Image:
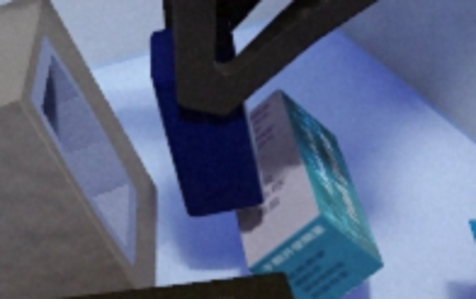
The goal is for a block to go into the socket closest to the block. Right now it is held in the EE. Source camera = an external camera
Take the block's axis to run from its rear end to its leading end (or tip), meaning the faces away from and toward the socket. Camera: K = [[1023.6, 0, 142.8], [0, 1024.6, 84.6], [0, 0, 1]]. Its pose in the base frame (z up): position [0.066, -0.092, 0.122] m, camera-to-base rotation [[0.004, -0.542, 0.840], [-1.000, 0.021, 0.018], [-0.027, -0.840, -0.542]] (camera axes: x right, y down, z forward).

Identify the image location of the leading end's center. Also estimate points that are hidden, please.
(168, 126)
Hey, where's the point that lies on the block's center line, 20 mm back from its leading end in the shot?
(235, 113)
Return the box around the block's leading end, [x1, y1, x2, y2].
[148, 28, 188, 223]
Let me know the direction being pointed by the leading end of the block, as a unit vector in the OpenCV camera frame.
[-0.97, 0.19, 0.11]
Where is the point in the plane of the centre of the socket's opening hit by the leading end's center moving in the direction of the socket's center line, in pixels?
(92, 155)
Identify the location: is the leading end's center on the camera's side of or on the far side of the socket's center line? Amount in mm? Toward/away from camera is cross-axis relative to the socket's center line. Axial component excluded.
Unclear from this view: probably between 2.0 mm to the camera's side and 8.0 mm to the far side. A closer look or another angle would help.
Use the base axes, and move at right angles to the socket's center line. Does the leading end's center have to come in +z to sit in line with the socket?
yes
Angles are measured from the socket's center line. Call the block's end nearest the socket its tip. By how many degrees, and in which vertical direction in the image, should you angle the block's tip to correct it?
10° down
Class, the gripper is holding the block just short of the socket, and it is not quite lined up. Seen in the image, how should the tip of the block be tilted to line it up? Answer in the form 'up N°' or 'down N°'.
down 10°
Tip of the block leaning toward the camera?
Yes
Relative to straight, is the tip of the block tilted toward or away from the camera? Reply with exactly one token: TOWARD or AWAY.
TOWARD
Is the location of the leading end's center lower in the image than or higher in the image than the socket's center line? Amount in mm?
lower, 1.6 mm
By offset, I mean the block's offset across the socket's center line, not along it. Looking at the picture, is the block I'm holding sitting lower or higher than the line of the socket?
lower
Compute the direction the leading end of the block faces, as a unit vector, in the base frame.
[-0.02, 0.98, -0.20]
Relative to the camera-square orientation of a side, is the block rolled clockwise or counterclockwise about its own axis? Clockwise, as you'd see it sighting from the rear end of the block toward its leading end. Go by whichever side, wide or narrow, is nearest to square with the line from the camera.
counterclockwise
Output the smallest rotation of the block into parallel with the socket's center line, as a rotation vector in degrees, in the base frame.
[-12, 0, -1]
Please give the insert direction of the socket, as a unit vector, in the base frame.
[0.00, 0.92, -0.40]
